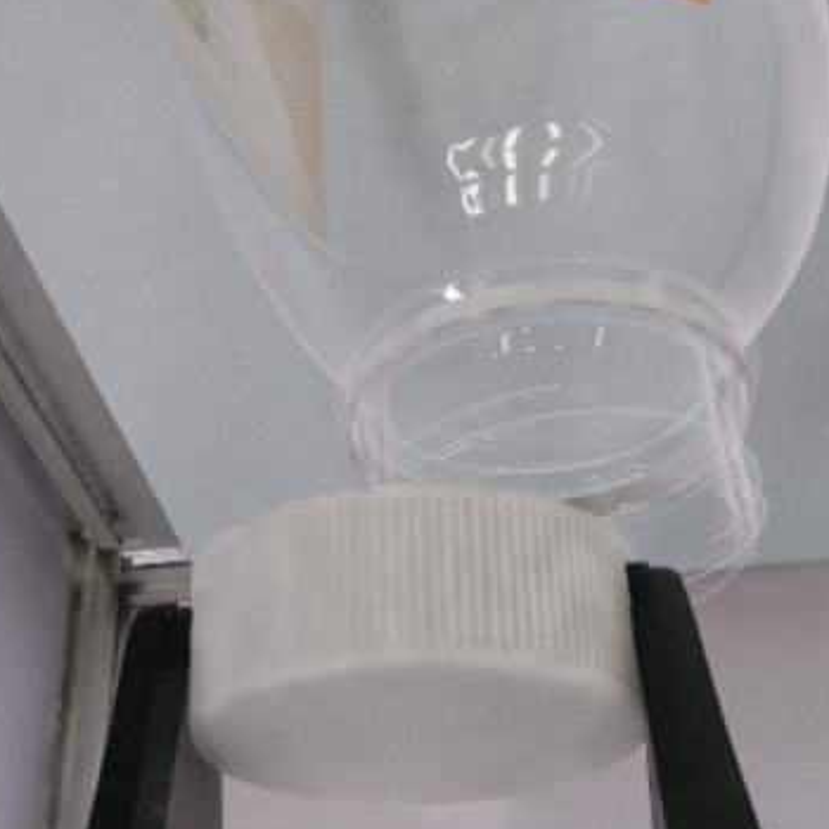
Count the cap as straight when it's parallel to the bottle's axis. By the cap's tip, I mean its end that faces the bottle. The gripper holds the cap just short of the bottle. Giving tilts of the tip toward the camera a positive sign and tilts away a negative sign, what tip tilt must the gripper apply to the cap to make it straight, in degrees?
-3°
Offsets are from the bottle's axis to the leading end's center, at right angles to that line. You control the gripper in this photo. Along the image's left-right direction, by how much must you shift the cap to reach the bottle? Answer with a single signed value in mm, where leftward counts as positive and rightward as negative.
-14.8 mm
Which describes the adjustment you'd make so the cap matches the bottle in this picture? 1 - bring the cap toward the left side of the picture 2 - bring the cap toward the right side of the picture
2
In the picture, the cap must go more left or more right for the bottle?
More right
